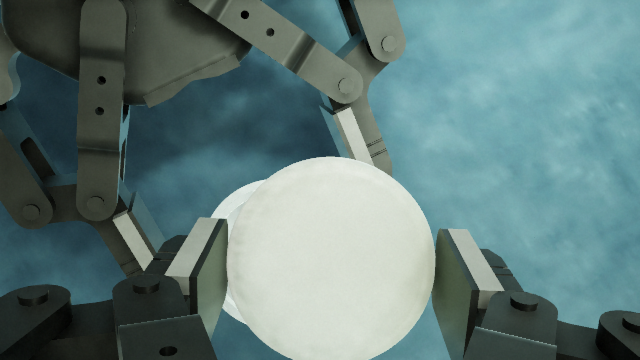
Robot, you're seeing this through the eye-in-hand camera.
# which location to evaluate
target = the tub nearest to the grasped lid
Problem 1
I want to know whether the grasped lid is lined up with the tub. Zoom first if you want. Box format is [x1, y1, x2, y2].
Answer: [130, 0, 490, 360]
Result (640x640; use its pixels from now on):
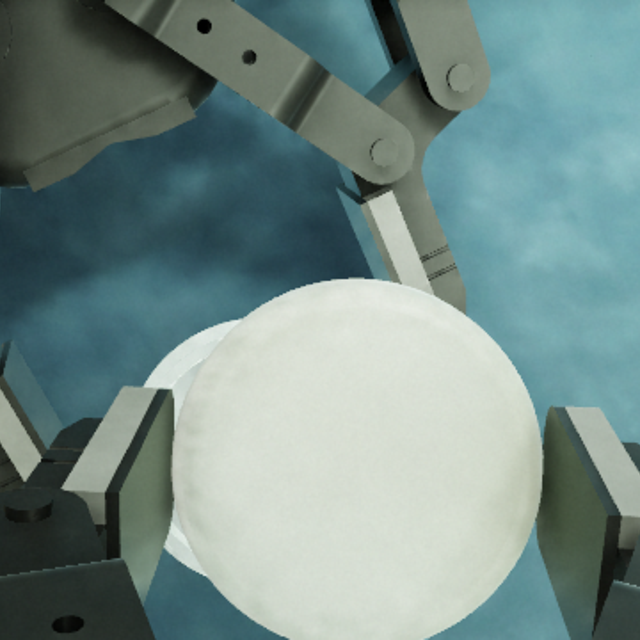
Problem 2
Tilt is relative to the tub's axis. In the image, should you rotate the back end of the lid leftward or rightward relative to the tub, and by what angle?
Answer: Rightward, 3°
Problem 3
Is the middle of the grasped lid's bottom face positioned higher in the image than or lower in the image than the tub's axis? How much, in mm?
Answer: Higher, 2.1 mm
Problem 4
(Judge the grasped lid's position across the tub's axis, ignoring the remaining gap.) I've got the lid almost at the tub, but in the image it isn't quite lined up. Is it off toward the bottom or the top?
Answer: top
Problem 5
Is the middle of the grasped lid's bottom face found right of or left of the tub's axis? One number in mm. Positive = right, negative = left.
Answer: 14.9
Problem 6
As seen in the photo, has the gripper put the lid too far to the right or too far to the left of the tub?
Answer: It has put it too far to the right.
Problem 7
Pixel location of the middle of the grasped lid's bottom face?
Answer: (356, 456)
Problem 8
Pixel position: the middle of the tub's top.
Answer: (260, 457)
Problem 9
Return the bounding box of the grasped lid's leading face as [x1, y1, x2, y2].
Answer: [178, 279, 532, 631]
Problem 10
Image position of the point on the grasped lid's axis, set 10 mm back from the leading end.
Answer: (357, 468)
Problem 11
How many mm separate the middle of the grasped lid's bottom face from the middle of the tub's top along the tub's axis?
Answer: Hard to tell from nearly end-on: roughly 16 to 36 mm. A look from the side would help.
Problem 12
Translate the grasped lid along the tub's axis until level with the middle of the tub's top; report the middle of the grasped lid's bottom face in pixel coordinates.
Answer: (346, 444)
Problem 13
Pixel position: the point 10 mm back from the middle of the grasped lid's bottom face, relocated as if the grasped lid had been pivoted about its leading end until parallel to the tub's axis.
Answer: (361, 463)
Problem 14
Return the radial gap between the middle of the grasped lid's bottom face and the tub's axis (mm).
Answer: 15.1 mm
